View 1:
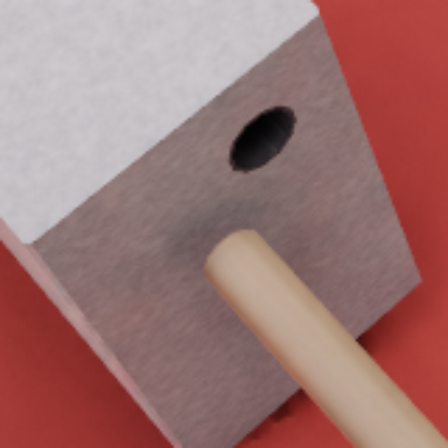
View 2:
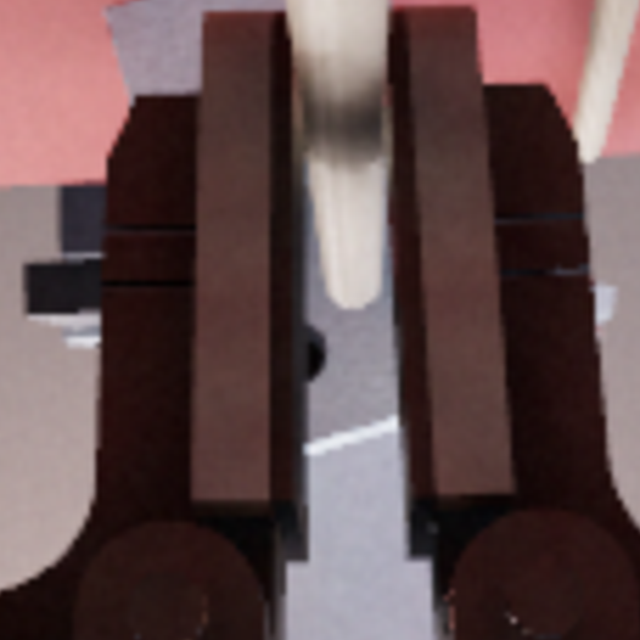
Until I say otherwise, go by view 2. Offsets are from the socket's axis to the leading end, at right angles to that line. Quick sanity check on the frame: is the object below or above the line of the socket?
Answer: Above
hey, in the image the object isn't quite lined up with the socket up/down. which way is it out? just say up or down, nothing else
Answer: up
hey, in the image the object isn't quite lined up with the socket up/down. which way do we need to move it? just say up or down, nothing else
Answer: down
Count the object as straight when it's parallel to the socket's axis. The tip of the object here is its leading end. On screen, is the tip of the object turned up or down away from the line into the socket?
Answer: down
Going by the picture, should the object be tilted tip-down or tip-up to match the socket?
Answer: tip-up
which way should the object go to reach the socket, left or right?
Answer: left
